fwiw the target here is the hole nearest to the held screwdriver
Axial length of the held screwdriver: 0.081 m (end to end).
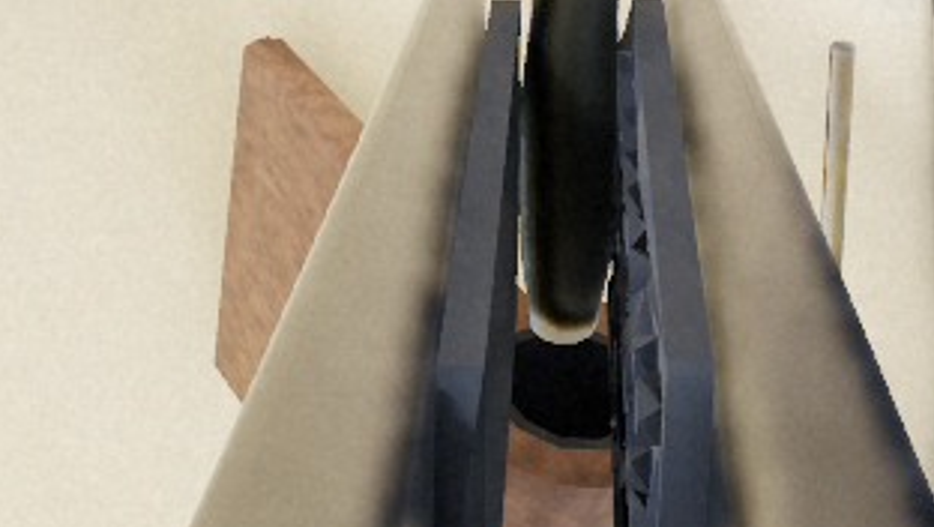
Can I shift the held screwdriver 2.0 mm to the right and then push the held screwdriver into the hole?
No. Tilt the held screwdriver's back end 10° to the right, pivoting on its leading end. Then make that move, and guide it straight in.

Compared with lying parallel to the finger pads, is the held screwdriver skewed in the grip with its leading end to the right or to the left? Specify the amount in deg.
0°

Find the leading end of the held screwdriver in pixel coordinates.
[563, 322]

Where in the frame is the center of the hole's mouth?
[572, 384]

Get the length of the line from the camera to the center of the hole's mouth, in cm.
13.1 cm

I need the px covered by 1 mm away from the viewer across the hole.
9.2

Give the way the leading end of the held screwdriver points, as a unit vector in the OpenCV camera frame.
[0.01, 0.79, 0.61]

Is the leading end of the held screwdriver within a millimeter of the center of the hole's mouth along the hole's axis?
No

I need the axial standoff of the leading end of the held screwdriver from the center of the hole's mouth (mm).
6.1

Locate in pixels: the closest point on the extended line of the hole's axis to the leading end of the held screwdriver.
[588, 328]

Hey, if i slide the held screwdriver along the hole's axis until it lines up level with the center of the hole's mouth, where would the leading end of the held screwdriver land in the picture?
[547, 377]
